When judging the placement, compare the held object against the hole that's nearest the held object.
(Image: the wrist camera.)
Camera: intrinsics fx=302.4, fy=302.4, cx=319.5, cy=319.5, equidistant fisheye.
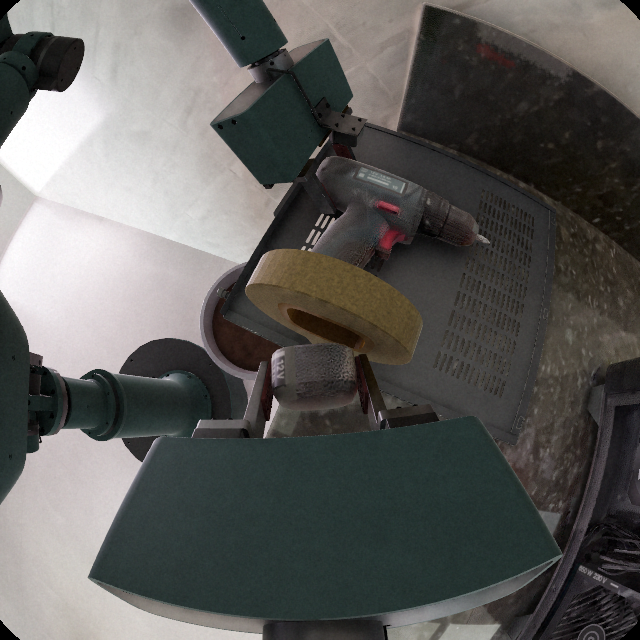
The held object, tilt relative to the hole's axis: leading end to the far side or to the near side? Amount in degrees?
19° to the far side
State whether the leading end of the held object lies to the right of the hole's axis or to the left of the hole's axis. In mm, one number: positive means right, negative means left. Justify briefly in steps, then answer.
Leading end at (313, 359), hole at (325, 330)
Gap along the axis ≈ 21.4 mm
Pushed straight in, it lands at (325, 330)
Its miss has a component of 0.4 px right
Scale that way ≈ 1.48 px/mm
Offset = 0.4 / 1.48 = 0.3 mm
Answer: +0.3
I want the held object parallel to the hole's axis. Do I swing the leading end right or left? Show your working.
Leading end at (313, 359)
30 mm back along its center line: (316, 402)
If it were straight, that would be at (295, 400)
The difference has a component of 19.9 px right
At about 1.56 px/mm, that's 19.9 / 1.56 = 12.8 mm
Its back end leans asin(12.8 / 30) = 25° that way, so its leading end points left
Answer: right
